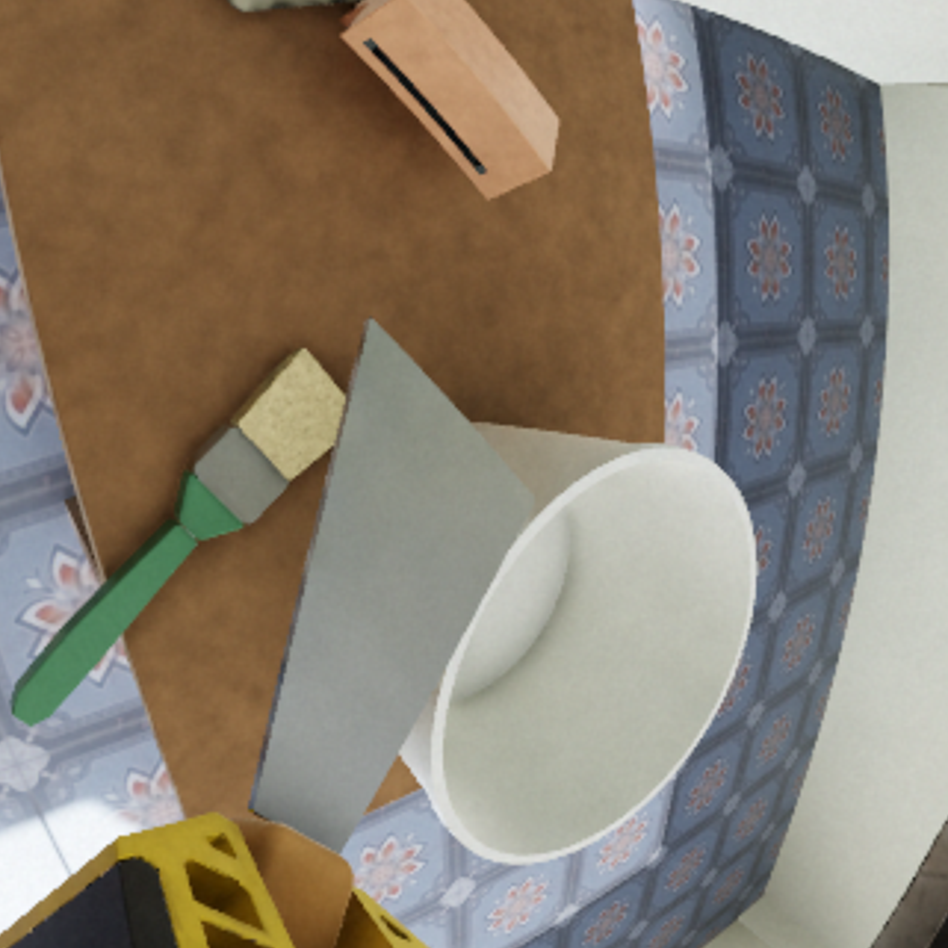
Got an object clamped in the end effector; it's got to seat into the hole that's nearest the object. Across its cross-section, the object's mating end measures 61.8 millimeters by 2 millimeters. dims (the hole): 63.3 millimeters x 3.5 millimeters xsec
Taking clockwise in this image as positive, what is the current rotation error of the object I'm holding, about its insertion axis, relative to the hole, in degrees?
-4°

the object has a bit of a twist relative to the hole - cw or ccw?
ccw

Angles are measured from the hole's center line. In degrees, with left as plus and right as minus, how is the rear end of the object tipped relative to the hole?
+5°

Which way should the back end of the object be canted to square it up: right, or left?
It should be canted right.

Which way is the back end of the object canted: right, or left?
It's canted left.

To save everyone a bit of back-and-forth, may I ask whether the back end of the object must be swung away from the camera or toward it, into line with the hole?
Away

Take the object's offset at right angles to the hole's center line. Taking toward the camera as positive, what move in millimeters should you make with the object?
-11.0 mm

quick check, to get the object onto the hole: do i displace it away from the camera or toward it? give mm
away from the camera, 11.0 mm

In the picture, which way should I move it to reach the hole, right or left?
left

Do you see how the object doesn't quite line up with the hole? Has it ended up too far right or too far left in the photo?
It's ended up too far right.
